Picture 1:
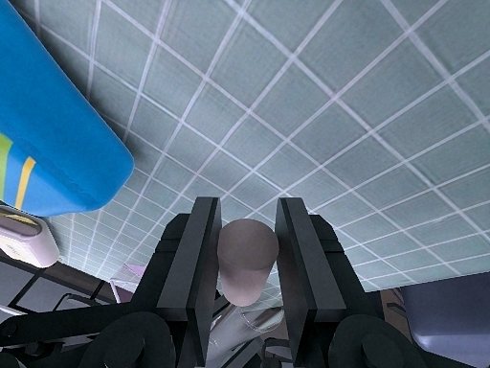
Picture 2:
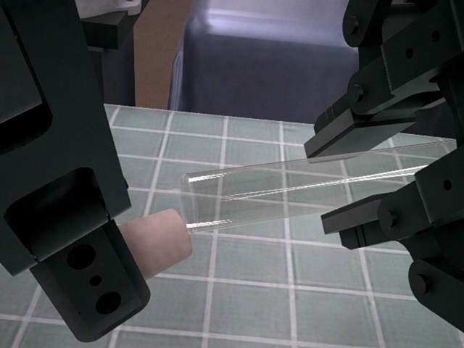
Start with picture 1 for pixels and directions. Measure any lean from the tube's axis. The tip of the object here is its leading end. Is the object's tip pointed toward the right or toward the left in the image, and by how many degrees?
Toward the right, 8°
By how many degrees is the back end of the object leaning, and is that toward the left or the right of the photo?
8°, toward the left.
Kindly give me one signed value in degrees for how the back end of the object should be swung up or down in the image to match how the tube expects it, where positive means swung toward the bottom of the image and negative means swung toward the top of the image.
+11°
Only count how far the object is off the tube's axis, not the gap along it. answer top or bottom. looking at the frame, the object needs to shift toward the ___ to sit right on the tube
bottom
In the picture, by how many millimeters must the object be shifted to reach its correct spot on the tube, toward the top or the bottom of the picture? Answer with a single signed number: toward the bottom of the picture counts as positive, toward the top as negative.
+4 mm
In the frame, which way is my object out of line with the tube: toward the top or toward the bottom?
top
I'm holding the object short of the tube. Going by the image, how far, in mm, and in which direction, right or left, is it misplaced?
9 mm, left
